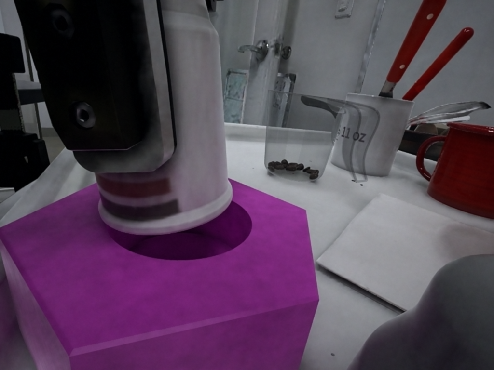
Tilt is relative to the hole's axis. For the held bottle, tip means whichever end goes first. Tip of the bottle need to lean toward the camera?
Yes
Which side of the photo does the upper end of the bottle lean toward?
The left.
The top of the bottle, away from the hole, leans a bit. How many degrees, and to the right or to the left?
9° to the left
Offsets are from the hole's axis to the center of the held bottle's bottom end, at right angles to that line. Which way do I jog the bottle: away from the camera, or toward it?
toward
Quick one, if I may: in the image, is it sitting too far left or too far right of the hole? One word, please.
left
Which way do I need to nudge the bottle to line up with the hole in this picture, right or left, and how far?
Right, 5.0 mm
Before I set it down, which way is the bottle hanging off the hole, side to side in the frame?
Left
